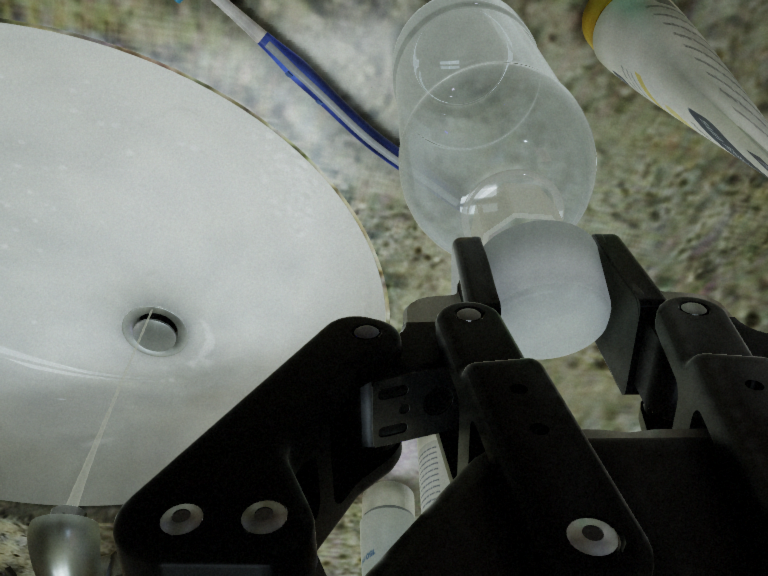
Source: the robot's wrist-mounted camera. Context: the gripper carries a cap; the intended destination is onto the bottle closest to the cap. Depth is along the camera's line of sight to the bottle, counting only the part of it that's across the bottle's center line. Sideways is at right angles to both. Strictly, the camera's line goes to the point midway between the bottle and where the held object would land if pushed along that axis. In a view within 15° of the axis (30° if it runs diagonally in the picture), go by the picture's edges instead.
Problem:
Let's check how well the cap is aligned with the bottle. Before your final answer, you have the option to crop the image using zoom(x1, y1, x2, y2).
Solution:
zoom(440, 120, 700, 380)
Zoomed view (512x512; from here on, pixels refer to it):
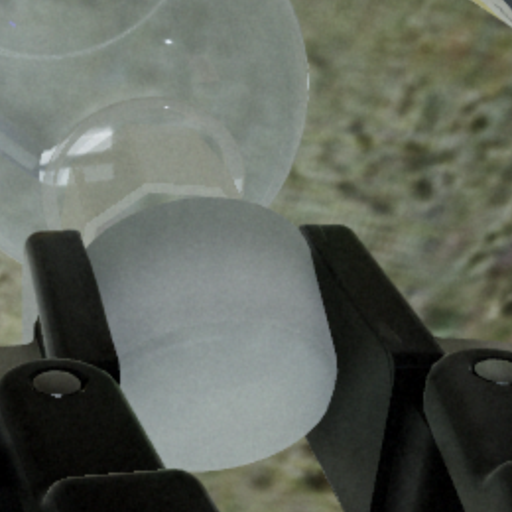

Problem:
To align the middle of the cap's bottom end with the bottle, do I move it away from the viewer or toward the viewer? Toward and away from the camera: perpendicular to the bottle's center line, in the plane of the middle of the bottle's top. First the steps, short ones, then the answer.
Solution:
Leading end at x=188, y=281, bottle at x=165, y=260
Gap along the axis ≈ 10.0 mm
Pushed straight on, it lands at x=173, y=238
Its miss has a component of 18.7 px toward the viewer
Scale that way ≈ 6.52 px/mm
Offset = 18.7 / 6.52 = 2.9 mm
=> Away

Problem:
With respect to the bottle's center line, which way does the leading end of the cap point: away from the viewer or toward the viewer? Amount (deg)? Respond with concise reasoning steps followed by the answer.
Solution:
If it were straight, the cap would be seen about 35° from end-on
It's seen about 49° from end-on
Its tail end leans 49 - 35 = 14° away from the viewer, so its leading end points toward the viewer
=> Toward, 14°

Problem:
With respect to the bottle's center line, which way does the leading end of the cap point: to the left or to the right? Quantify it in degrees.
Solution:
Right, 5°
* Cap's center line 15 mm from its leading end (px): x=207, y=379
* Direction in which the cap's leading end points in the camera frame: [0.00, -0.77, 0.64]
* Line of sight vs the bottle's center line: 34°
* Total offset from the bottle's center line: 3.4 mm
